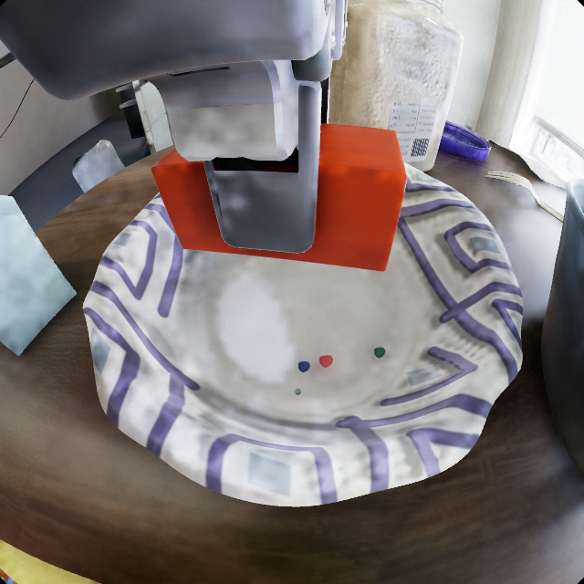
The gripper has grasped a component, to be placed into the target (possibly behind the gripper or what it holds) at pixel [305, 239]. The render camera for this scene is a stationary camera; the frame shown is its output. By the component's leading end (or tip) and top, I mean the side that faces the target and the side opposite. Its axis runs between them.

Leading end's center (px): (287, 226)
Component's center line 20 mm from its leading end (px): (281, 167)
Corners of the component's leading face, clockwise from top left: (219, 197), (384, 210), (385, 274), (181, 250)
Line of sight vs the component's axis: 52°
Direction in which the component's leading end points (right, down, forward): [0.06, 0.62, 0.78]
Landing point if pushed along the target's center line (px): (287, 240)
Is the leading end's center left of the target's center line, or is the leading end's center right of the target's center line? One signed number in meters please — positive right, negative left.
-0.0056
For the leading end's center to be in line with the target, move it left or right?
Right
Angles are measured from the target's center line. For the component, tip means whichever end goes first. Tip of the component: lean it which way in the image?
Left
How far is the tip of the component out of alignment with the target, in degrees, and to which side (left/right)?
3 degrees, right
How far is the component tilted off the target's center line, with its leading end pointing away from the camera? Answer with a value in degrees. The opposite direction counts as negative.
0
